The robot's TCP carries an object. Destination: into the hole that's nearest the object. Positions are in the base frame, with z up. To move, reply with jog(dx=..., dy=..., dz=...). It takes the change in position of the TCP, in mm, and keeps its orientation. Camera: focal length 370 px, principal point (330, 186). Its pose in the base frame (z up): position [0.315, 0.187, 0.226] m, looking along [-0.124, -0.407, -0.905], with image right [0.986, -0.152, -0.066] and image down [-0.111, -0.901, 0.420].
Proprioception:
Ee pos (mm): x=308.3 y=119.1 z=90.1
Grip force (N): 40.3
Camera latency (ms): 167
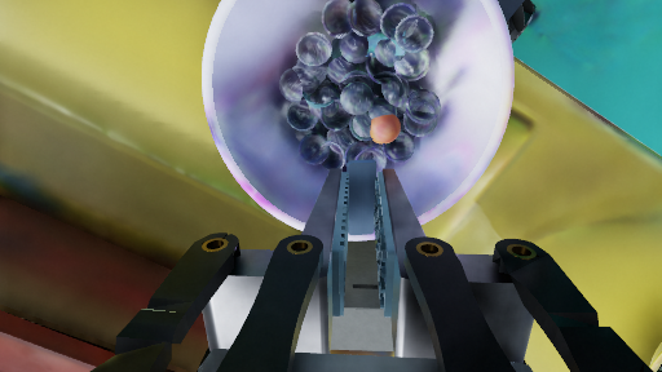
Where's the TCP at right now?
x=308.3 y=119.1 z=90.1
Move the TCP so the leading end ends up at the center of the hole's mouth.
jog(dx=-1.9, dy=-34.6, dz=-6.9)
